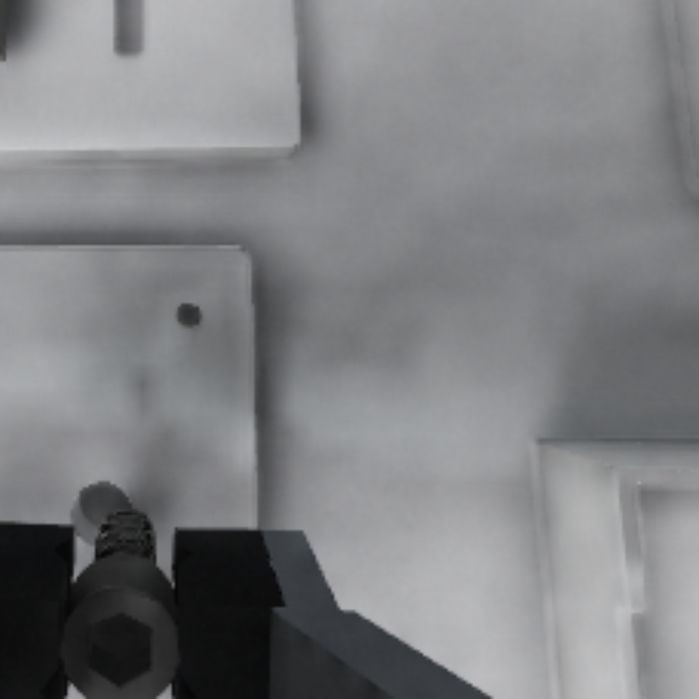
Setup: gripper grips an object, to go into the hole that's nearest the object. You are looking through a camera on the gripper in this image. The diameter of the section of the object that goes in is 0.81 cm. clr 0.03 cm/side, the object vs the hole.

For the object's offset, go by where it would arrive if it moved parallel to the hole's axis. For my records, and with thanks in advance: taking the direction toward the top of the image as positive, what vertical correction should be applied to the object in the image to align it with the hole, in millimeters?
+2.1 mm
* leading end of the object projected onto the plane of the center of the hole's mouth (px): (127, 529)
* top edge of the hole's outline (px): (102, 482)
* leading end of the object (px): (126, 535)
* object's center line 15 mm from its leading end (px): (123, 586)
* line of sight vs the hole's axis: 15 degrees
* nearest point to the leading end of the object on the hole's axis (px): (100, 519)

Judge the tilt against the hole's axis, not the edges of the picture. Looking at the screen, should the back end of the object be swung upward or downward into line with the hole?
upward

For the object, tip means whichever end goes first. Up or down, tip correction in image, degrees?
Down 7°
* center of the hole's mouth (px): (102, 513)

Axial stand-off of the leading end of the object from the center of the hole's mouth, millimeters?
Unclear when looking along the axis: probably 0 to 7 mm. A look from the side would help.

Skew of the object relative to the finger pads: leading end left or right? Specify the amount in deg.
0 degrees
